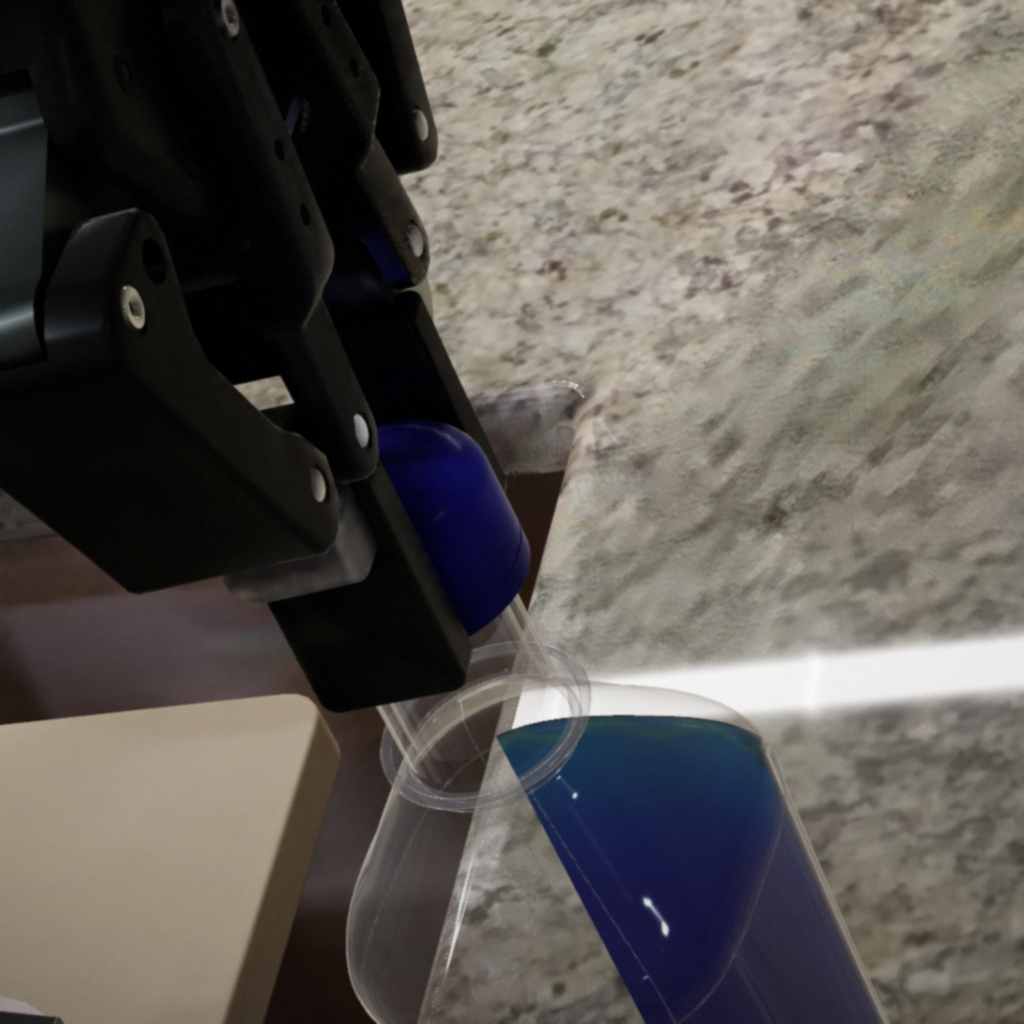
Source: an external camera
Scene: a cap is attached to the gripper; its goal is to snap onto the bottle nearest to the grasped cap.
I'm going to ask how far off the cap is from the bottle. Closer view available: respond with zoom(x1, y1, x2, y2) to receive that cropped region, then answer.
zoom(250, 470, 580, 800)
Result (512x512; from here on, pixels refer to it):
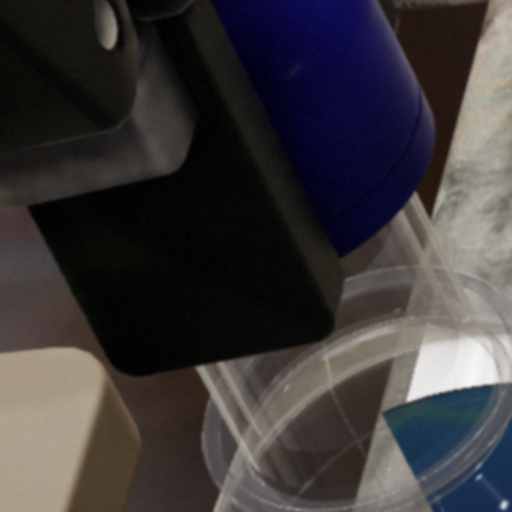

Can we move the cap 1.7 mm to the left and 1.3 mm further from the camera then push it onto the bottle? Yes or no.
No. Swing the cap's tail end 3° nearer to the camera, pivoting on its lower end. Then make that move, and push it straight on.
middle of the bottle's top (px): [283, 237]
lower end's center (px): [276, 181]
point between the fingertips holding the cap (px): [265, 205]
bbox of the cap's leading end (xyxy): [117, 69, 436, 298]
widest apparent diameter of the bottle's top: 278 px
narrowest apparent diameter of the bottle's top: 173 px
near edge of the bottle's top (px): [324, 317]
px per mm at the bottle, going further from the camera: 6.9
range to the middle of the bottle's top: 47.3 cm
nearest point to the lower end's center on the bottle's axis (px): [255, 181]
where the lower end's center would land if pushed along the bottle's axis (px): [304, 236]
